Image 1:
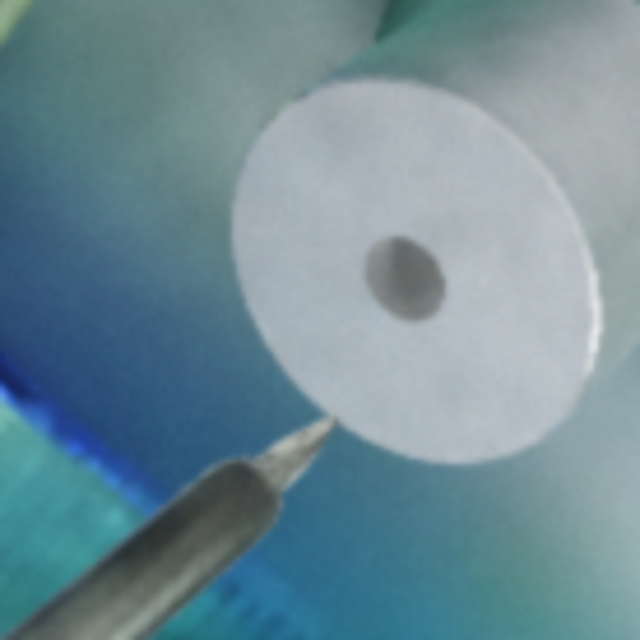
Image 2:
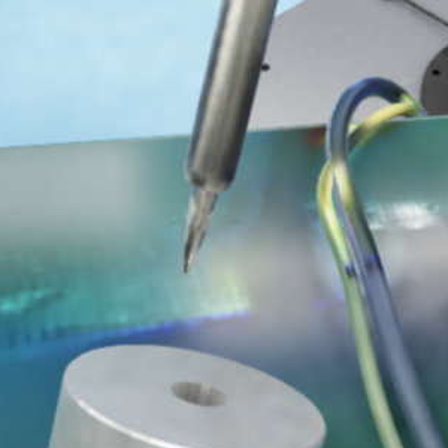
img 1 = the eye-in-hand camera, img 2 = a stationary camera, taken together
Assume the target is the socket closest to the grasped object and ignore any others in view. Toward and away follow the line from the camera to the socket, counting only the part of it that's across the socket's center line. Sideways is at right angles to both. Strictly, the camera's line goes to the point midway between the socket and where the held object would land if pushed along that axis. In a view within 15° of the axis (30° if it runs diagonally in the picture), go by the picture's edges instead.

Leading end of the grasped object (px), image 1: (334, 419)
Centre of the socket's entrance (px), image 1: (404, 279)
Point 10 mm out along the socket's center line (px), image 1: (357, 318)
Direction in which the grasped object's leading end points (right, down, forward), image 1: [0.57, -0.48, 0.67]
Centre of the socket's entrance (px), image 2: (199, 393)
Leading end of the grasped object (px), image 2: (186, 272)
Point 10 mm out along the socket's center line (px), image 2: (212, 340)
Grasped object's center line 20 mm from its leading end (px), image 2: (213, 154)
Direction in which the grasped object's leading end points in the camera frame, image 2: [-0.25, 0.95, 0.20]
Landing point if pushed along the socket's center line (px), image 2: (159, 384)
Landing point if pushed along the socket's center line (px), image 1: (431, 336)

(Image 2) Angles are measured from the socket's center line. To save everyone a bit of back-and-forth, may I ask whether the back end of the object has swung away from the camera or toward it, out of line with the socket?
Away

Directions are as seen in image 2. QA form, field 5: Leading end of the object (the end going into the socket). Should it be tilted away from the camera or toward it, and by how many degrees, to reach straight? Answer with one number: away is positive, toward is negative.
2°
